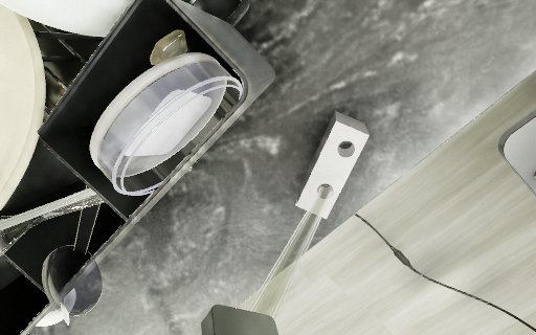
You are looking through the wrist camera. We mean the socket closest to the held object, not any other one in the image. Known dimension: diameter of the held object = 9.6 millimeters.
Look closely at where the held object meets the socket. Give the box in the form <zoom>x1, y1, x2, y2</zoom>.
<zoom>260, 140, 370, 250</zoom>
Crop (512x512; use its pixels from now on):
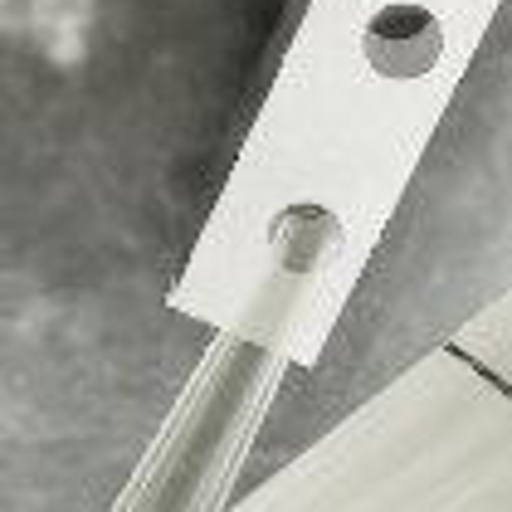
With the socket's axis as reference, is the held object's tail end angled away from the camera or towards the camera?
Towards
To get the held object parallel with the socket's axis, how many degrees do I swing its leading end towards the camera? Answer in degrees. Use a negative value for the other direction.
4
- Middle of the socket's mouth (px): (304,238)
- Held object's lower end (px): (309,240)
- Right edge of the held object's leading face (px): (340,243)
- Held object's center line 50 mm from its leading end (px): (255,344)
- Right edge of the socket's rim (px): (344,240)
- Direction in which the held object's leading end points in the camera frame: [0.29, -0.21, 0.93]
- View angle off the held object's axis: 18°
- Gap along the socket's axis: 6 mm
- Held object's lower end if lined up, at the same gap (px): (304,250)
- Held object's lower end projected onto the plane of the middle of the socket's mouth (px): (310,228)
